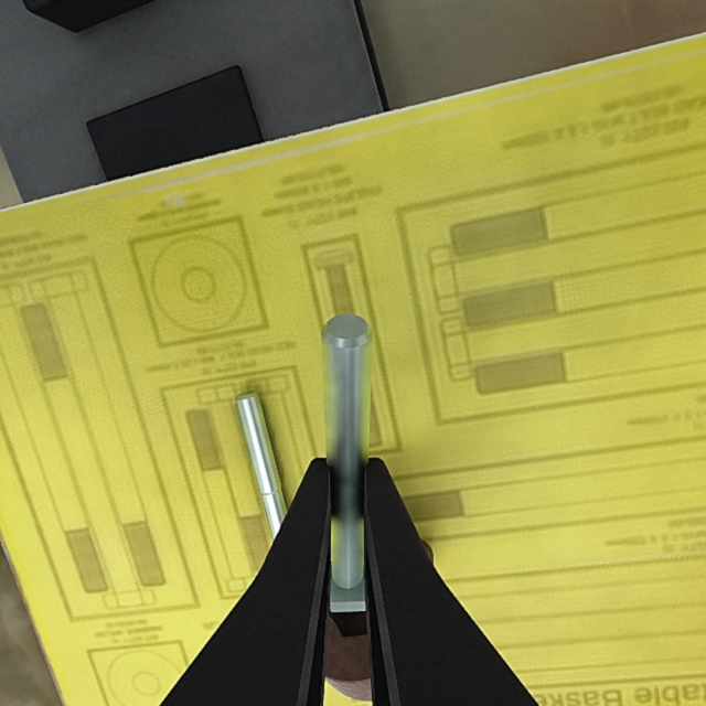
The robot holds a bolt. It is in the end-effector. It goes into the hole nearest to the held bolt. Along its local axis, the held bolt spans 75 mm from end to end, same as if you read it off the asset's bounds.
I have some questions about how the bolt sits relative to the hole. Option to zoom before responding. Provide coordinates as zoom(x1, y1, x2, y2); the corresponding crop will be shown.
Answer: zoom(180, 410, 470, 700)
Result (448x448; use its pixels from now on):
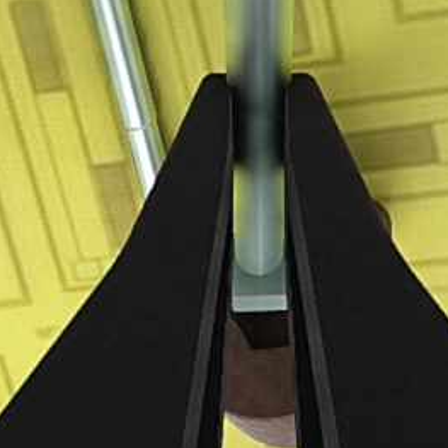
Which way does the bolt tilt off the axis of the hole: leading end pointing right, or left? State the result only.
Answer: left
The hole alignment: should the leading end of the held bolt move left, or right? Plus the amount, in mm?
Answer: left, 4 mm
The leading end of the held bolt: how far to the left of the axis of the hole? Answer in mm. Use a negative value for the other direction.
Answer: -4
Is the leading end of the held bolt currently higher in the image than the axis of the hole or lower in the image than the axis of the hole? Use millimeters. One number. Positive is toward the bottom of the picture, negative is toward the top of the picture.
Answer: +3
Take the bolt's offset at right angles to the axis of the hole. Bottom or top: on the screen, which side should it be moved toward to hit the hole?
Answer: top
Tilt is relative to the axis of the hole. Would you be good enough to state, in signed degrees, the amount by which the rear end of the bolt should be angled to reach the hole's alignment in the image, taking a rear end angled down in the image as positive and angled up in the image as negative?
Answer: +8°
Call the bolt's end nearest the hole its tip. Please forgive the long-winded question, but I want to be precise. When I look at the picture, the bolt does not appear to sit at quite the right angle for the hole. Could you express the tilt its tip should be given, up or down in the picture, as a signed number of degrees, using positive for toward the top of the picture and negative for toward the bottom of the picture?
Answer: +8°
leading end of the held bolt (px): (259, 270)
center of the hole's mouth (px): (270, 303)
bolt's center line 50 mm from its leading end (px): (258, 47)
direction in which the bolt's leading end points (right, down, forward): [0.00, 0.76, 0.65]
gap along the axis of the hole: 22 mm
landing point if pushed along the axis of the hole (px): (292, 318)
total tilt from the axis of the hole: 16°
